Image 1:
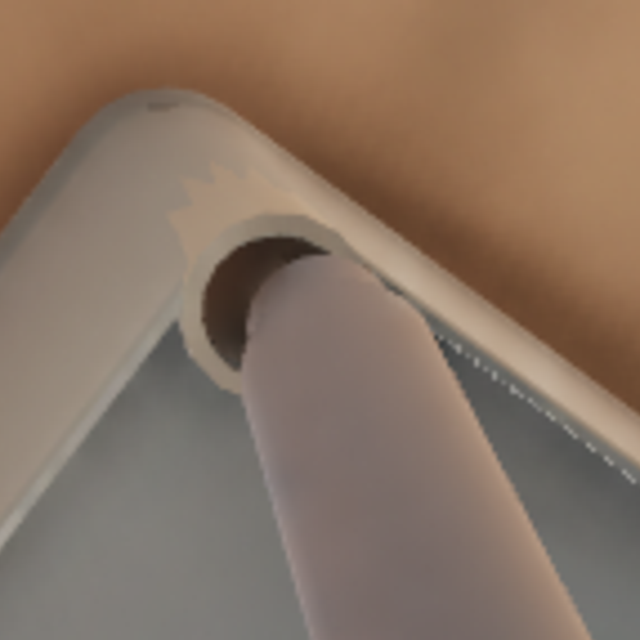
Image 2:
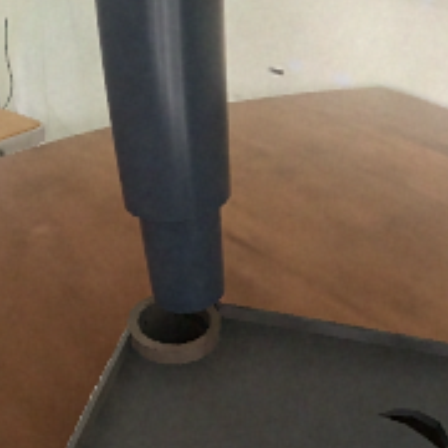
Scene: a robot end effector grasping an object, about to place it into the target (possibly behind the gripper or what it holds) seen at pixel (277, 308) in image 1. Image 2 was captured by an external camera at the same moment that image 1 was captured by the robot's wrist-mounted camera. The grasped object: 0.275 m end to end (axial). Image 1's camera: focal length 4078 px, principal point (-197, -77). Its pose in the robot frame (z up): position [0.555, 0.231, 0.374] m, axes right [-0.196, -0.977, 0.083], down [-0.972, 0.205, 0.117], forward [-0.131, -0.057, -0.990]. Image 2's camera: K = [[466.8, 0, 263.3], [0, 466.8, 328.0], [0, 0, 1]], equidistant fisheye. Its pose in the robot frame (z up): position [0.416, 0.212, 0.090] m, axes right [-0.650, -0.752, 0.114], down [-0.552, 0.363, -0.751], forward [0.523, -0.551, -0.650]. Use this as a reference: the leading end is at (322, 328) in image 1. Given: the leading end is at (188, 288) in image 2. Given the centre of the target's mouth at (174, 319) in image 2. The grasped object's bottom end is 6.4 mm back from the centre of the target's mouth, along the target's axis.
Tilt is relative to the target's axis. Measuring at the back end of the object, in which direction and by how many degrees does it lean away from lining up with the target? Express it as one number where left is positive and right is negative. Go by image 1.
+7°

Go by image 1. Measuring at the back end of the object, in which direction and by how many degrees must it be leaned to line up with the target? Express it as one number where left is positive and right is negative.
-7°

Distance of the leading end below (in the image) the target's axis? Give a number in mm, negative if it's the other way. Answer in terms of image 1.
0.4

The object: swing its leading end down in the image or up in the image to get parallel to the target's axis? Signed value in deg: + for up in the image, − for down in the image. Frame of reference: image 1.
0

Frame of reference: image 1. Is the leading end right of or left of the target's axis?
Right

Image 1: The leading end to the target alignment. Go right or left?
Left
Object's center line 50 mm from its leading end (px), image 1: (380, 475)
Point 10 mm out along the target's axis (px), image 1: (301, 333)
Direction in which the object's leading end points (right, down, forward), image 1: [0.04, -0.11, 0.99]
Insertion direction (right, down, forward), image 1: [-0.08, -0.12, 0.99]
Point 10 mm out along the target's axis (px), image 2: (173, 272)
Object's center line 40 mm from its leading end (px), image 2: (163, 46)
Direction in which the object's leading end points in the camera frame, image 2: [0.00, 0.72, 0.70]
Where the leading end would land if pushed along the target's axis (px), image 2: (188, 317)
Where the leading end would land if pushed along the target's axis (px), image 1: (306, 312)

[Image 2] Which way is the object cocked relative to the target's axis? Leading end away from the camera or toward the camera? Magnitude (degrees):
Away, 2°

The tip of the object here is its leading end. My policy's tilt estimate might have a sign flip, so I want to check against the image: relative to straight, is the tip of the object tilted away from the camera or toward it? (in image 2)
The tip is tilted away from the camera.

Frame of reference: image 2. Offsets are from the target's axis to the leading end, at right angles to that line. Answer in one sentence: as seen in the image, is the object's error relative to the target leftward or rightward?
Its error is rightward.
